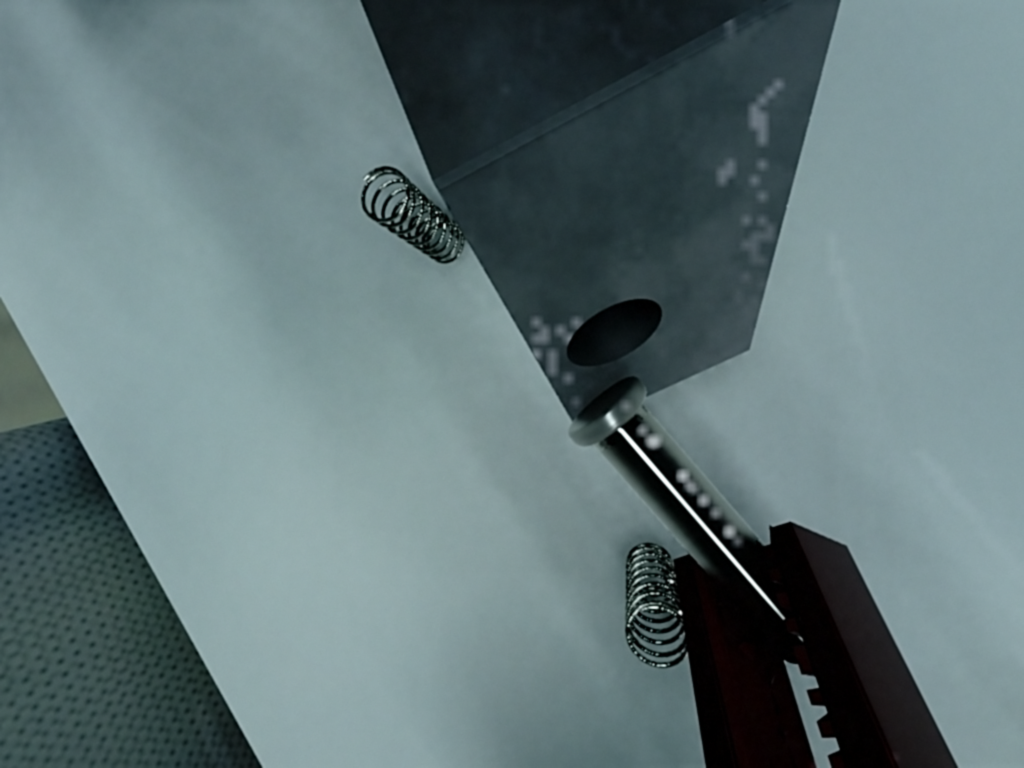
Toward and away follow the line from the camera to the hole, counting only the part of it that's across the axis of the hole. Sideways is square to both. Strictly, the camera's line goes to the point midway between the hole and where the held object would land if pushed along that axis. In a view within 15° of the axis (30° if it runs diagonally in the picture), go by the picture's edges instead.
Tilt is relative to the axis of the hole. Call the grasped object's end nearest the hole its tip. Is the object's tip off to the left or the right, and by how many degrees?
The left, 13°
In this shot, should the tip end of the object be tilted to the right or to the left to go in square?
It should be tilted to the right.
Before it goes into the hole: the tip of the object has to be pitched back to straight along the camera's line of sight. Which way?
Away from the lens
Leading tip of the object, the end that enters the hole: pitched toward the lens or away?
Toward the lens
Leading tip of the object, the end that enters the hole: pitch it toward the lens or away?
Away
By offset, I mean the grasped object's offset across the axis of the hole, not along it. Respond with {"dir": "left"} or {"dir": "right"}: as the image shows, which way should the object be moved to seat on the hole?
{"dir": "right"}
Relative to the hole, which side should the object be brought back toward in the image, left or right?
Right
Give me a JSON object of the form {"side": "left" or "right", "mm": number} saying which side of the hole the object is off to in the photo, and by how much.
{"side": "left", "mm": 7.9}
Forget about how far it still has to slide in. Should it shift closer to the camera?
Yes
